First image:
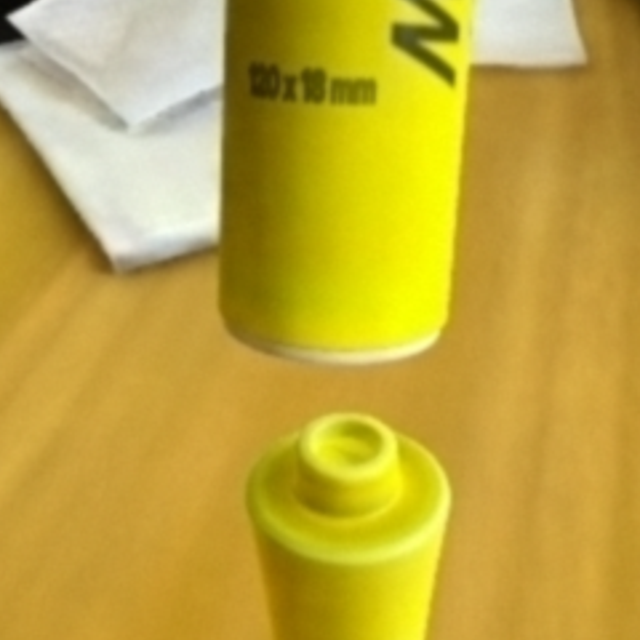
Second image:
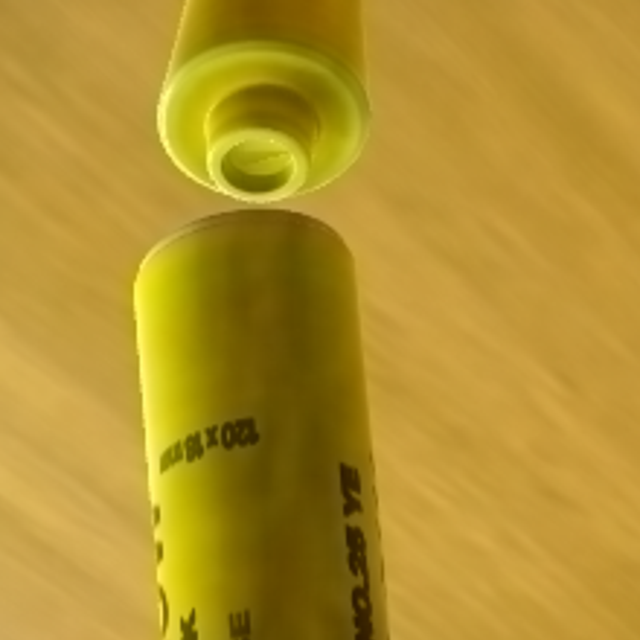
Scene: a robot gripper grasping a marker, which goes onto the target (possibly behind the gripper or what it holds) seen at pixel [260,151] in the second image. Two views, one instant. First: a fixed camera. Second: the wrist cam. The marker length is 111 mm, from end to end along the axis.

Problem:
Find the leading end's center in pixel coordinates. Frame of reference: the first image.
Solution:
(329, 325)
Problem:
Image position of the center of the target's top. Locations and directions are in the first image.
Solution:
(345, 457)
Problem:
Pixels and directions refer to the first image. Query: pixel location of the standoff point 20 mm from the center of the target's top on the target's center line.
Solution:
(345, 266)
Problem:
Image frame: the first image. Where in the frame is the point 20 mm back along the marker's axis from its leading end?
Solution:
(344, 72)
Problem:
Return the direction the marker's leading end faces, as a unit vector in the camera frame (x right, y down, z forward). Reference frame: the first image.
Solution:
[-0.01, 0.92, 0.38]
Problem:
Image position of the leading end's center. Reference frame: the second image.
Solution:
(243, 266)
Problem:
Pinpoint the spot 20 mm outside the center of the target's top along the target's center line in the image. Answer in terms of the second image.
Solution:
(243, 324)
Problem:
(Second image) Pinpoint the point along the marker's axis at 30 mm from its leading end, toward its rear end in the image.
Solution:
(271, 593)
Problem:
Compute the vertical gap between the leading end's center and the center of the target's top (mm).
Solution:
15 mm
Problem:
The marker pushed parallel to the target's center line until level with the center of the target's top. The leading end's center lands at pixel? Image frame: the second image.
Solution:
(256, 135)
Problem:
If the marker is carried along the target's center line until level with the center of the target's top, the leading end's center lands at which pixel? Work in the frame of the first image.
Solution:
(331, 468)
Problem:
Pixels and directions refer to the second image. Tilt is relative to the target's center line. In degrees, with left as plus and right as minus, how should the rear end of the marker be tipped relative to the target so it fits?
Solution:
+9°
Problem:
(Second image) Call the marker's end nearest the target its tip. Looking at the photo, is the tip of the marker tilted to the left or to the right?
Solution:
To the left.
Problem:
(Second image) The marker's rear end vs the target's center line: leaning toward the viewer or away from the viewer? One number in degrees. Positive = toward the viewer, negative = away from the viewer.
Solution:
-11
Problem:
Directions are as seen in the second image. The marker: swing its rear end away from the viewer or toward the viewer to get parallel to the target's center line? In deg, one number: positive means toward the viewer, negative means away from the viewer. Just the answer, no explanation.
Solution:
11
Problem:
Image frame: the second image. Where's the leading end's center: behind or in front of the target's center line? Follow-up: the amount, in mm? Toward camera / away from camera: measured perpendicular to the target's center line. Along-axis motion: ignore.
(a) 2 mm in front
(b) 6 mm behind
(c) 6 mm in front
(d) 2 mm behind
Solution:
a
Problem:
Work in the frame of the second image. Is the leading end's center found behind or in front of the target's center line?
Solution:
In front
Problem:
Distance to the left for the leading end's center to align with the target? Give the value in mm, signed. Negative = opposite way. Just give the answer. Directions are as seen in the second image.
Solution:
0
